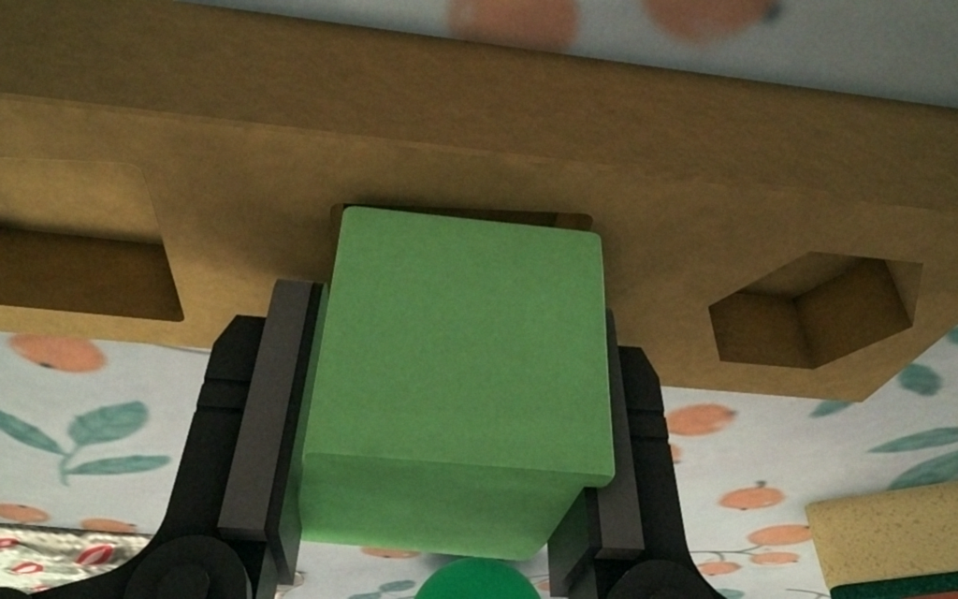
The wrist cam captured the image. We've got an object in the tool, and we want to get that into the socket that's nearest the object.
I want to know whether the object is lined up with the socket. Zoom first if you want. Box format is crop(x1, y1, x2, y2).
crop(130, 9, 720, 599)
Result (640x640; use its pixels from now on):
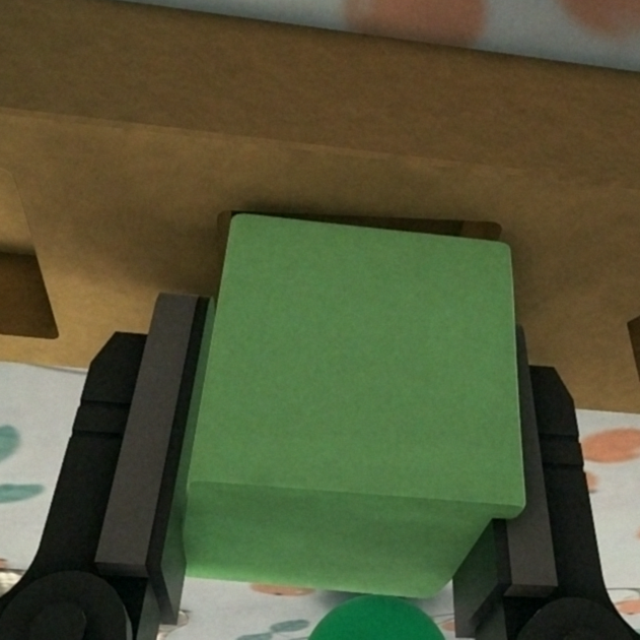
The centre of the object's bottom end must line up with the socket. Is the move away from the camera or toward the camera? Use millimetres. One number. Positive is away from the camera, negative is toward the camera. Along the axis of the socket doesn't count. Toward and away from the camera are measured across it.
2
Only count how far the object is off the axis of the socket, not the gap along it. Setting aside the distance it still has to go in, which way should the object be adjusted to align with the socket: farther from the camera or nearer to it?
Farther
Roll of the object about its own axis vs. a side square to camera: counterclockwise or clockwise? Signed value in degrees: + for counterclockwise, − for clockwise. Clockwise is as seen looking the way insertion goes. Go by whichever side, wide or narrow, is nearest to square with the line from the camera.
-11
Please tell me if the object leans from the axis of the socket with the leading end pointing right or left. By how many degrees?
0 degrees
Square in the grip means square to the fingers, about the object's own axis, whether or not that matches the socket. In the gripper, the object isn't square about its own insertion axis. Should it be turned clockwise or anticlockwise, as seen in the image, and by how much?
anticlockwise, 7°
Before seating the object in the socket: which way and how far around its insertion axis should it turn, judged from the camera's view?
counterclockwise 5°
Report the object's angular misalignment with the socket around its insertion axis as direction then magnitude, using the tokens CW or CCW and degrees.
CW 5
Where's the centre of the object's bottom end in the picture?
[348, 297]
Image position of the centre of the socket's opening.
[346, 295]
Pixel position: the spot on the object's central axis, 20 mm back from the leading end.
[343, 415]
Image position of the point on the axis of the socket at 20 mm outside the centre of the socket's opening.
[342, 410]
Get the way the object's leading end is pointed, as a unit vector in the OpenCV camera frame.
[0.01, -0.82, 0.58]
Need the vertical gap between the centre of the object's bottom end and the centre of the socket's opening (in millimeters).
2 mm
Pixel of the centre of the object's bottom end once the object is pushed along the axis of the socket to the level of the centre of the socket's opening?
[348, 288]
